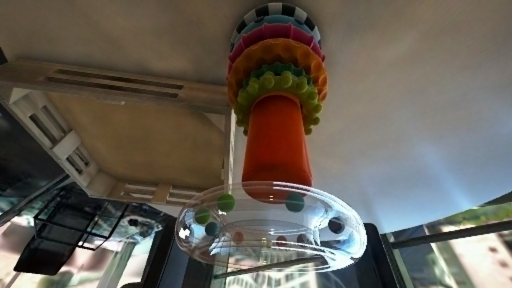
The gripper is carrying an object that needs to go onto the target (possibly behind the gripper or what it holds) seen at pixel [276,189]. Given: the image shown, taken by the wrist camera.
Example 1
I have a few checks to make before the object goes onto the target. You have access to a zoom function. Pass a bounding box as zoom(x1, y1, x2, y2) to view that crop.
zoom(160, 88, 360, 288)
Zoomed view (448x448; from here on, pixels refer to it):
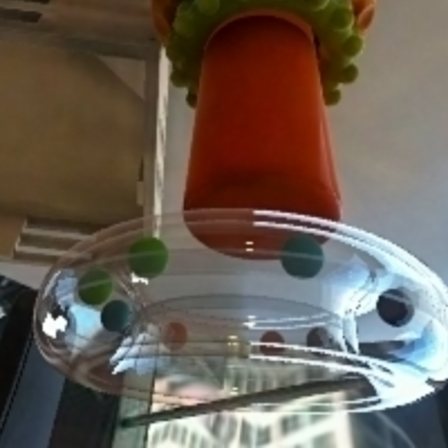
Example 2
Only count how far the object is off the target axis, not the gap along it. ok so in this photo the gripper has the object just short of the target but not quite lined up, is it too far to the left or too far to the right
too far to the left
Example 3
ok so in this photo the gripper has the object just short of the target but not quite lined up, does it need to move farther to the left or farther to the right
farther to the right
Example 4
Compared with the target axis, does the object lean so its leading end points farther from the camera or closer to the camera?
closer
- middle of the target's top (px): (261, 227)
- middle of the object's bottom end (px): (242, 281)
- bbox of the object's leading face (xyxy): [76, 201, 416, 326]
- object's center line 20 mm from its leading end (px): (239, 381)
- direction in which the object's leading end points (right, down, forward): [0.06, -0.78, 0.62]
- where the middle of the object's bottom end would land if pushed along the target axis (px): (243, 225)
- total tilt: 6°
